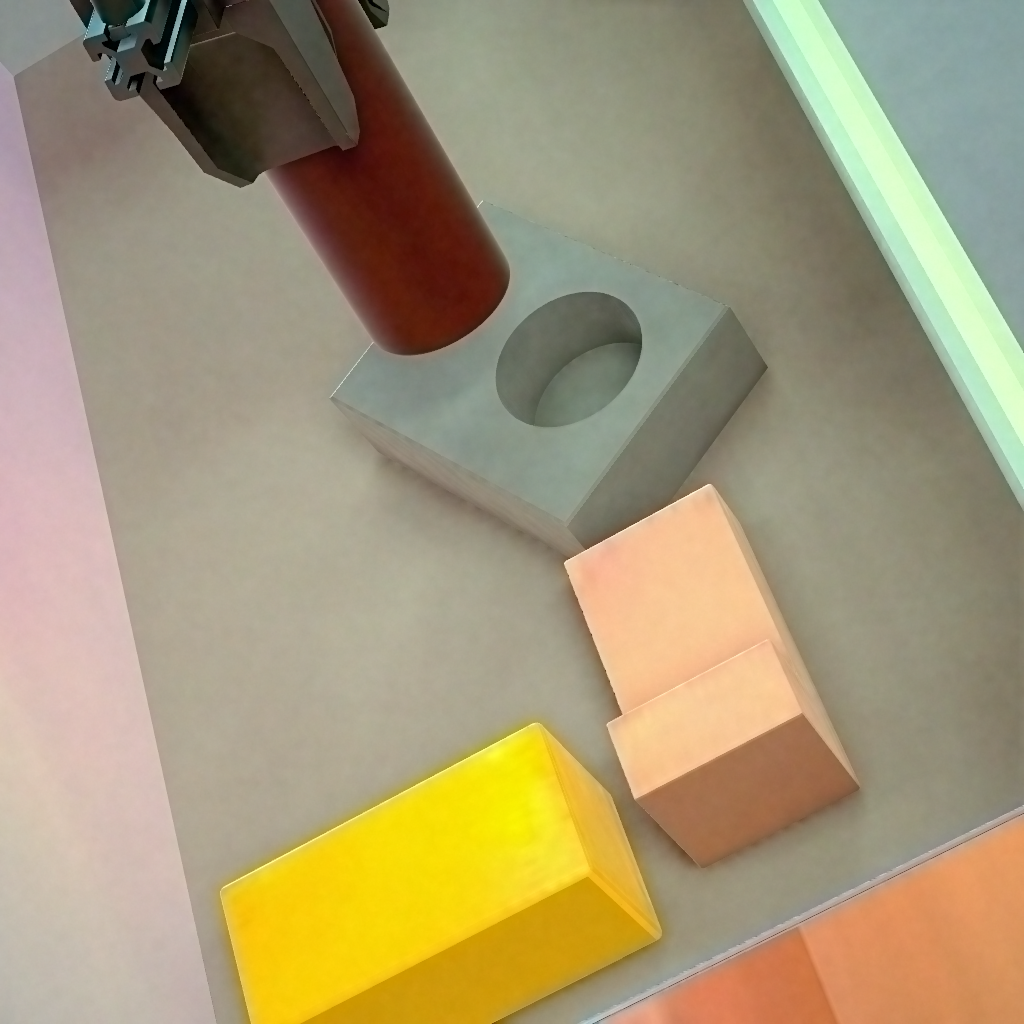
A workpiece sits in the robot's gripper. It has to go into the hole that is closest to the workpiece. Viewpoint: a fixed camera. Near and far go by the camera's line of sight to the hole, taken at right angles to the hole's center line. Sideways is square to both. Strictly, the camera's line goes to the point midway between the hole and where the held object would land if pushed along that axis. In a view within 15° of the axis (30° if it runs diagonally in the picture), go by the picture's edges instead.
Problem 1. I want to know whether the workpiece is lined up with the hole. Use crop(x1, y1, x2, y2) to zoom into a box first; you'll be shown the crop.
crop(180, 40, 730, 590)
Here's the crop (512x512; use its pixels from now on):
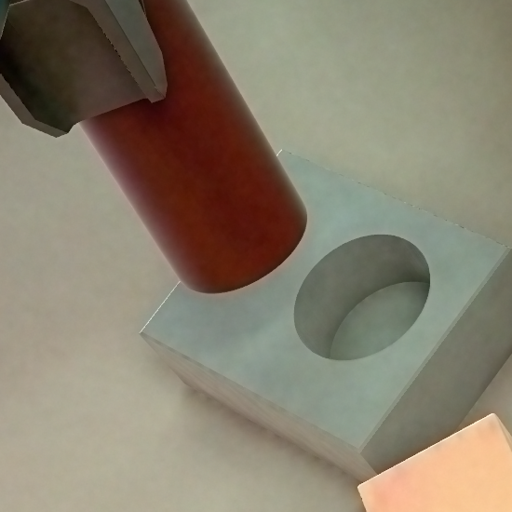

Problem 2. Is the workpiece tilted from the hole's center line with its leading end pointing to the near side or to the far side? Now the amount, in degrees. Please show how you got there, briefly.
If it were straight, the workpiece would be seen about 45° from end-on
It's seen about 57° from end-on
Its back end leans 57 - 45 = 12° to the far side, so its leading end points to the near side
=> Near side, 12°
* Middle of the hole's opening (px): (361,296)
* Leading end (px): (242,243)
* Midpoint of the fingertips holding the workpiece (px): (119,59)
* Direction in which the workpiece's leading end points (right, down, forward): [0.42, 0.66, 0.63]
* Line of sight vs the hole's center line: 42°
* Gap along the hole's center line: 24.4 mm
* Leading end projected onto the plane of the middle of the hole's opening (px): (298,313)
